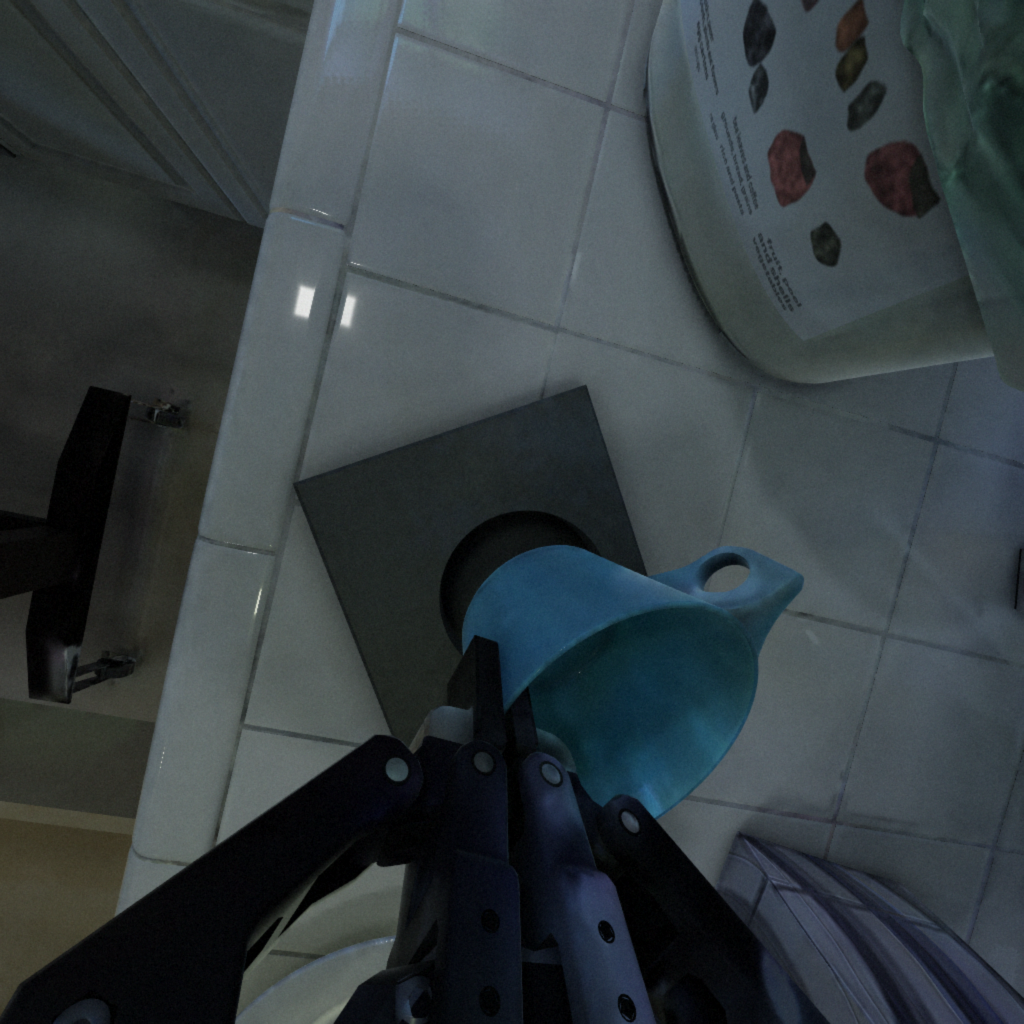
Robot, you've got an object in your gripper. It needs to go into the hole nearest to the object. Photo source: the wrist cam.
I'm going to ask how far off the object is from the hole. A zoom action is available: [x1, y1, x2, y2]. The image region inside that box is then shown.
[370, 460, 720, 810]
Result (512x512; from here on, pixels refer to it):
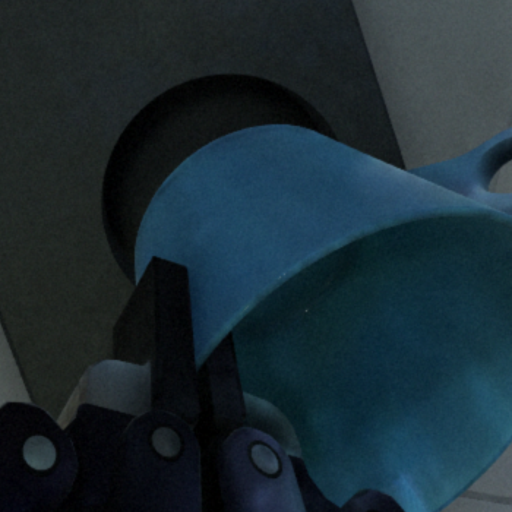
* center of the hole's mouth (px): (229, 199)
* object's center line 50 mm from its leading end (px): (340, 358)
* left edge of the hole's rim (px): (101, 203)
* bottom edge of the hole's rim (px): (228, 323)
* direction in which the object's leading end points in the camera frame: [-0.36, -0.40, 0.84]
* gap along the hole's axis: 19.5 mm
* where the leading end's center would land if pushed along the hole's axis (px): (236, 210)
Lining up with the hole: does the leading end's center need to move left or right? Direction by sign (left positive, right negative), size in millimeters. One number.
2.4
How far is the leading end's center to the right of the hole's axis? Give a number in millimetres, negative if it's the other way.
2.4
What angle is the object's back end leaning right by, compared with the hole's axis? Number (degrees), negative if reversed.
15
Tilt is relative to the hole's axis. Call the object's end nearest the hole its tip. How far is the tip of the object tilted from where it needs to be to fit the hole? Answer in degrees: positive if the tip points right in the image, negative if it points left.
-15°
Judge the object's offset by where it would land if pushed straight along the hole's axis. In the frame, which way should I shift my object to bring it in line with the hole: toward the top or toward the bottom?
top
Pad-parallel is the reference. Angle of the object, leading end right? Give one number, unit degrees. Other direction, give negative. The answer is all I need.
-14
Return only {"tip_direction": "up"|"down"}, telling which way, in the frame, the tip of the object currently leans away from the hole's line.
{"tip_direction": "up"}
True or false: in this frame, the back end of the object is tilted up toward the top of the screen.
False
